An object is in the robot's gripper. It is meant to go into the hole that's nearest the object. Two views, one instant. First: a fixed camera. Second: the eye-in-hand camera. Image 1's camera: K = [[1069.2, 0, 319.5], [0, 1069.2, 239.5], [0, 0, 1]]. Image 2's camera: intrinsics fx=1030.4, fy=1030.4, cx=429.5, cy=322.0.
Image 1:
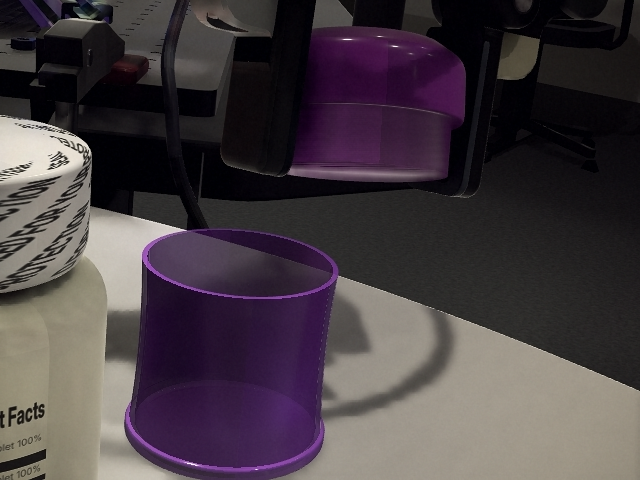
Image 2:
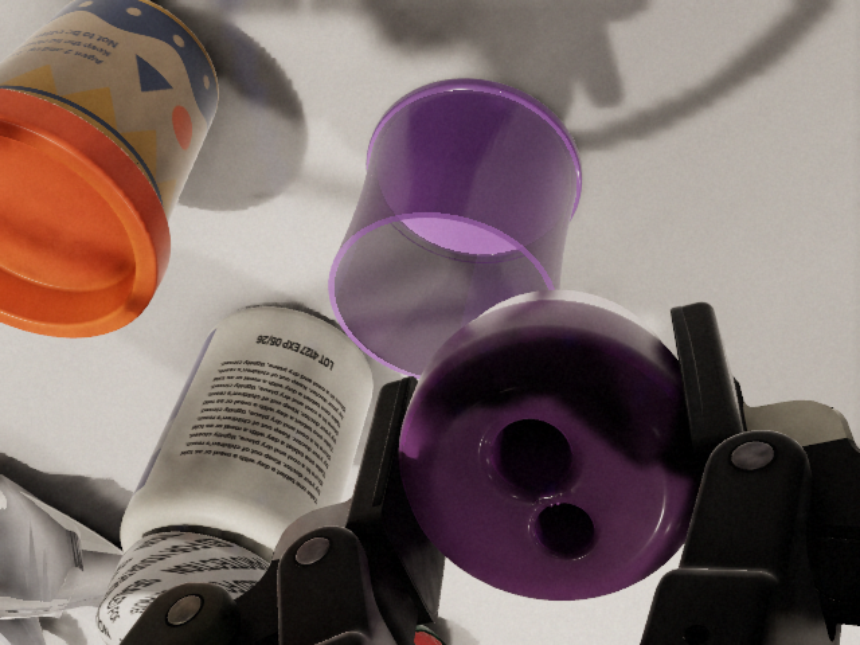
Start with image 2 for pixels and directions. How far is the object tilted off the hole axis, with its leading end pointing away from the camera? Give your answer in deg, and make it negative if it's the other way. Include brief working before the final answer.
Leading end at (559, 401)
20 mm back along its center line: (550, 460)
If it were straight, that would be at (548, 497)
The difference has a component of 29.6 px closer to the camera
At about 4.08 px/mm, that's 29.6 / 4.08 = 7.3 mm
Its rear end leans asin(7.3 / 20) = 21° that way, so its leading end points farther from the camera
=> 21
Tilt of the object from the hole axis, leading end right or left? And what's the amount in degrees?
3 degrees right
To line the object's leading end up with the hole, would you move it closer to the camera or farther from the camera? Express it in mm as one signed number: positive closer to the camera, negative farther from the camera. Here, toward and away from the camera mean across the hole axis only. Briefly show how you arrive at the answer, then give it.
Image 2: leading end at (559, 401), hole at (441, 305)
Image 1: leading end at (356, 172), hole at (241, 261)
Let g be the gap along the axis, d the offset away from image 2's camera, and s the offset to the right in image 2
s ≈ 23.3 mm
In image 2 it looks 11.0 mm out along the axis: 0.7 g + 0.72 d - 0.06 s = 11.0
In image 1 it looks 21.8 mm out along the axis: 0.94 g - 0.35 d = 21.8
Solving: g = 21.7 mm, d = -3.9 mm
=> -3.9
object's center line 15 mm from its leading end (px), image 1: (360, 104)
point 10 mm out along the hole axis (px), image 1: (245, 218)
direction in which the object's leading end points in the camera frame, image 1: [-0.05, 1.00, -0.04]
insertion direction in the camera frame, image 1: [-0.11, 0.94, 0.32]
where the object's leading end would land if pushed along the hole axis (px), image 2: (569, 312)
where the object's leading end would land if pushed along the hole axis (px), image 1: (344, 265)
